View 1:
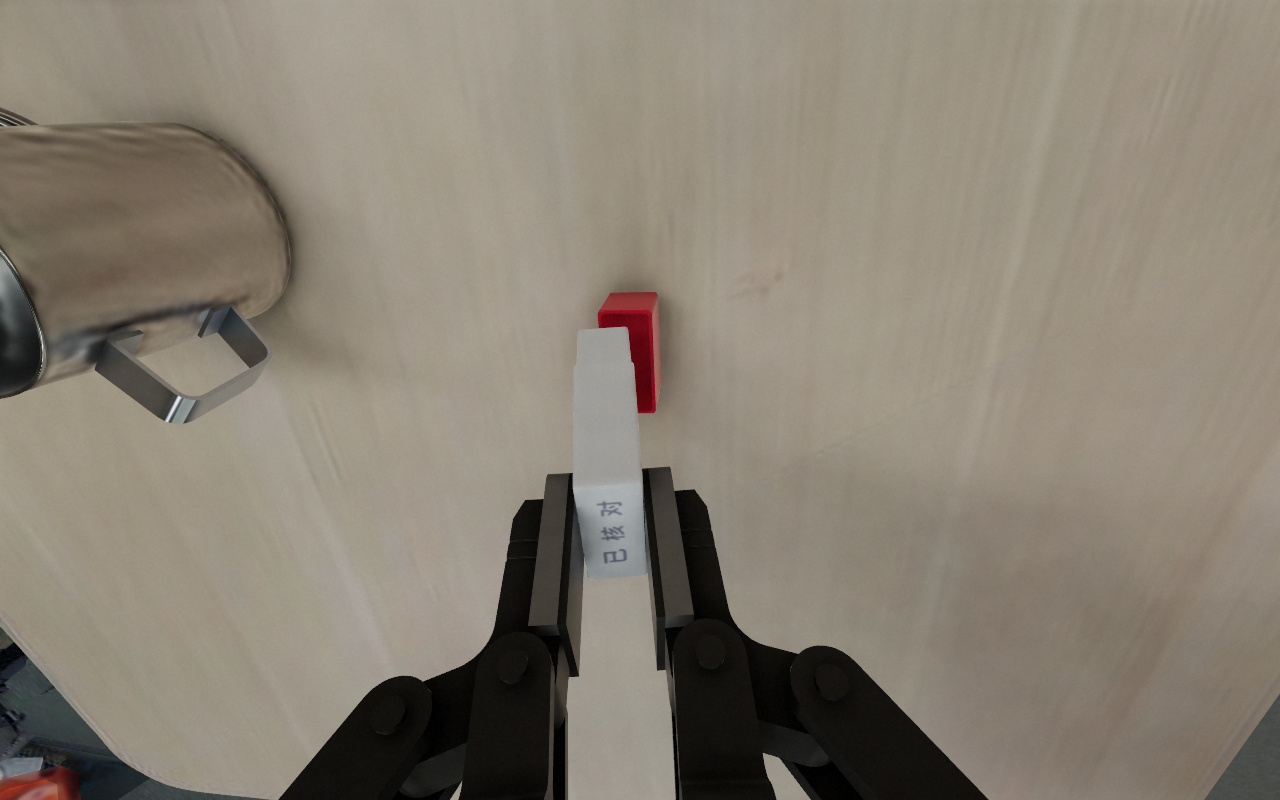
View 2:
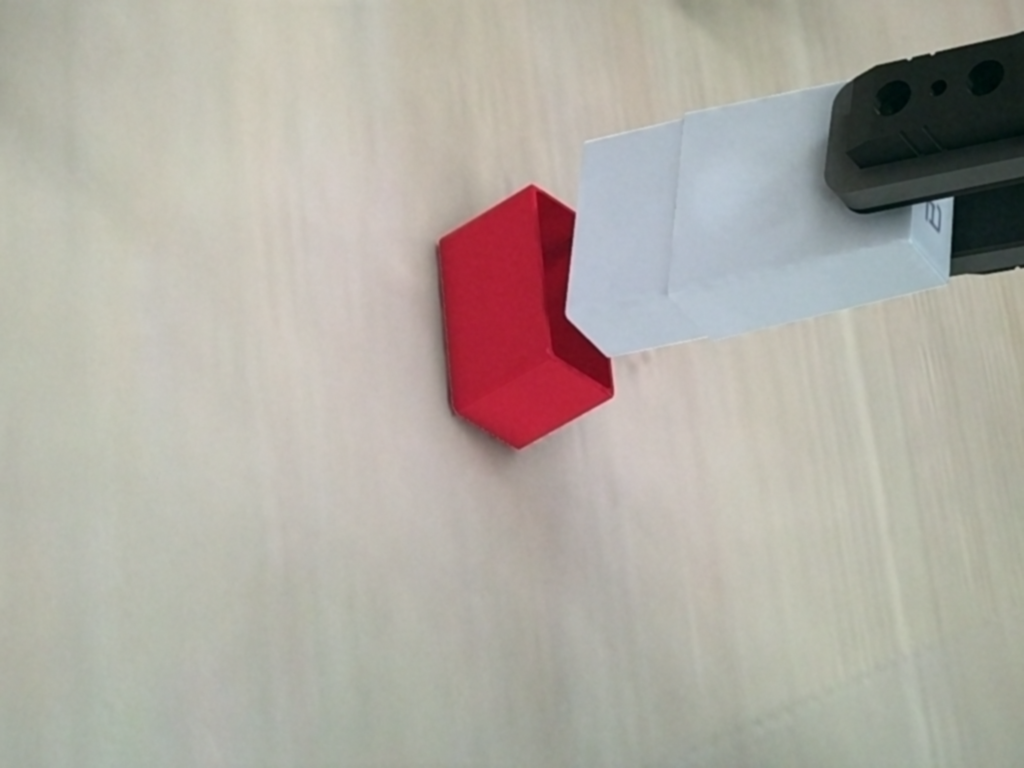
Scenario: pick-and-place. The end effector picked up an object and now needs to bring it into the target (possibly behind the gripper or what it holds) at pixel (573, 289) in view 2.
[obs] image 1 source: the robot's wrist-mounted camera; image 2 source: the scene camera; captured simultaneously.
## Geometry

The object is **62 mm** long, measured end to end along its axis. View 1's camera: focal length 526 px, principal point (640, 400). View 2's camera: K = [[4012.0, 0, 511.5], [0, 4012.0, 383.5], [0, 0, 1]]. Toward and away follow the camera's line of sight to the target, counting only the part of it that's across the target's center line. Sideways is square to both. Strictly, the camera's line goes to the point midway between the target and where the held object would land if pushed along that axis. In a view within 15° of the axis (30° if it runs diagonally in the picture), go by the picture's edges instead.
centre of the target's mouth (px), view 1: (627, 364)
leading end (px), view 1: (607, 375)
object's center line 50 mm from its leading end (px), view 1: (611, 495)
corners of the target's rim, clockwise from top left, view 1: (600, 313), (648, 312), (653, 411), (608, 410)
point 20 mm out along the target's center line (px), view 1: (618, 390)
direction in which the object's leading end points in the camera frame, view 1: [-0.07, -0.62, 0.78]
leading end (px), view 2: (596, 249)
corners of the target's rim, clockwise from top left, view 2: (534, 187), (593, 226), (612, 392), (551, 354)
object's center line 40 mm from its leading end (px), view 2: (811, 201)
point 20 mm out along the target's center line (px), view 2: (664, 236)
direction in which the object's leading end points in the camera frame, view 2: [-0.86, 0.17, 0.48]
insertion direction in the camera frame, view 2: [-0.75, 0.43, 0.50]
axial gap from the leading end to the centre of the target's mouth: 9.6 mm
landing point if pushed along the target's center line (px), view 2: (552, 274)
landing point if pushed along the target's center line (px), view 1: (612, 363)
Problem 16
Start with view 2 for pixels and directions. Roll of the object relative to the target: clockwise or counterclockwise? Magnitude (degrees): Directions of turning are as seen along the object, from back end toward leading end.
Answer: clockwise, 1 deg
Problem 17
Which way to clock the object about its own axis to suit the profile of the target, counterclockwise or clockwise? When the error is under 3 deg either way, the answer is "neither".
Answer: neither
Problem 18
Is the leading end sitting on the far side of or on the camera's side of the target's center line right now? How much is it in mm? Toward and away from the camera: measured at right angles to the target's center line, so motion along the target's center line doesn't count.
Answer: camera's side, 3.6 mm
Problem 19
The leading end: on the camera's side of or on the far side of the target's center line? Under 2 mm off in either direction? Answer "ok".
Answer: camera's side
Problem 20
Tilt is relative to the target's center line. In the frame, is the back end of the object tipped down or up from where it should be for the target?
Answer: down
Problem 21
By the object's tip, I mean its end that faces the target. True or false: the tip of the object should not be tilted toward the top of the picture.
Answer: True
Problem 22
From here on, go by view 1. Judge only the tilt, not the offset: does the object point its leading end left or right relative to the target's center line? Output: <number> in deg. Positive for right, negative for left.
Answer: -14
